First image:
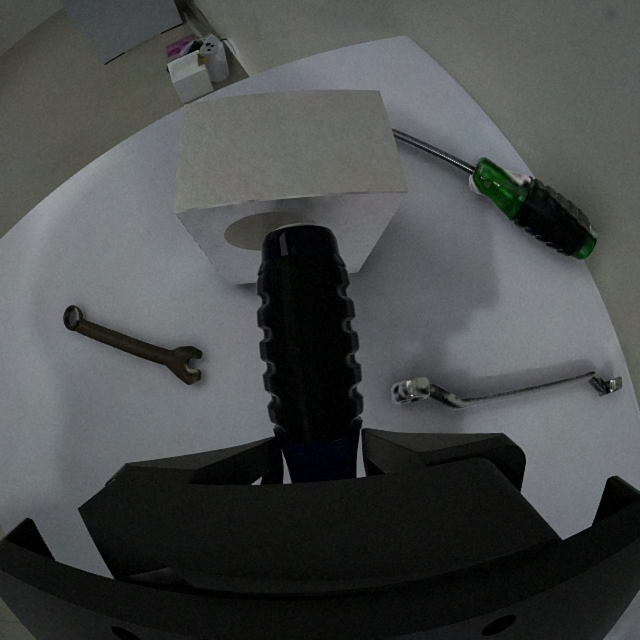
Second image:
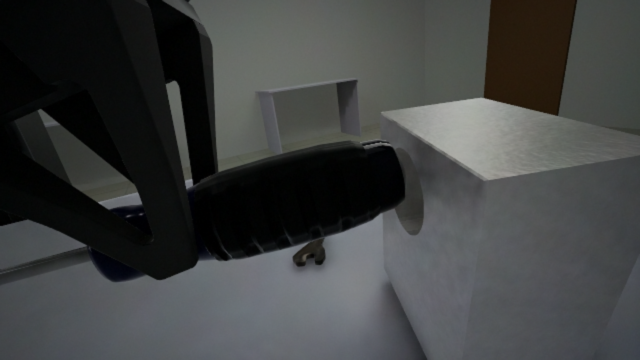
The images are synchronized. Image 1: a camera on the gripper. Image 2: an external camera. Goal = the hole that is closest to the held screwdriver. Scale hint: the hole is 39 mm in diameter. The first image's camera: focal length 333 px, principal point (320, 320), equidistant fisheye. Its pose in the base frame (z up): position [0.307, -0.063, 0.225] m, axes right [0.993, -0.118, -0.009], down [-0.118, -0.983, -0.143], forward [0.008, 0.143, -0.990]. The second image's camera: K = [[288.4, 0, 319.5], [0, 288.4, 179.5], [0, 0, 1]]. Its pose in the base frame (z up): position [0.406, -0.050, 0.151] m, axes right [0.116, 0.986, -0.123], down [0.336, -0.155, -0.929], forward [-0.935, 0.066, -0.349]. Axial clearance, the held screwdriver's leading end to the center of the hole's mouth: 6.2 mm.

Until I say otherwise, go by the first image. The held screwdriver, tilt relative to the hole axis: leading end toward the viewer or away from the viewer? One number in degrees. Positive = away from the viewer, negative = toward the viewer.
-7

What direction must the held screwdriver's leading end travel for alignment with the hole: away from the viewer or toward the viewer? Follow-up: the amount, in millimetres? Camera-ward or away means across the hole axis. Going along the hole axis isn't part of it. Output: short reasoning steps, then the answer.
The first image: leading end at (297, 228), hole at (270, 233)
The second image: leading end at (399, 169), hole at (404, 191)
Let g be the gap along the axis, d the offset away from the first image's camera, and s the offset to the right in the first image
s ≈ 10.6 mm
In the first image it looks -0.9 mm out along the axis: 0.91 g + 0.41 d - 0.02 s = -0.9
In the second image it looks -8.5 mm across the axis (down is positive): 0.87 d + 0.5 s = -8.5
Solving: g = 6.4 mm, d = -15.9 mm
=> Away, 15.9 mm
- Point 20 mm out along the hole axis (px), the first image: (274, 279)
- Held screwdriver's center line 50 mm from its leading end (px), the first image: (311, 366)
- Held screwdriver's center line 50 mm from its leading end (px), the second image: (273, 203)
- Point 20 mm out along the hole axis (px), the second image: (359, 198)
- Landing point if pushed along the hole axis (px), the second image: (415, 167)
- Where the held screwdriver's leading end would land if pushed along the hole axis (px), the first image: (296, 213)
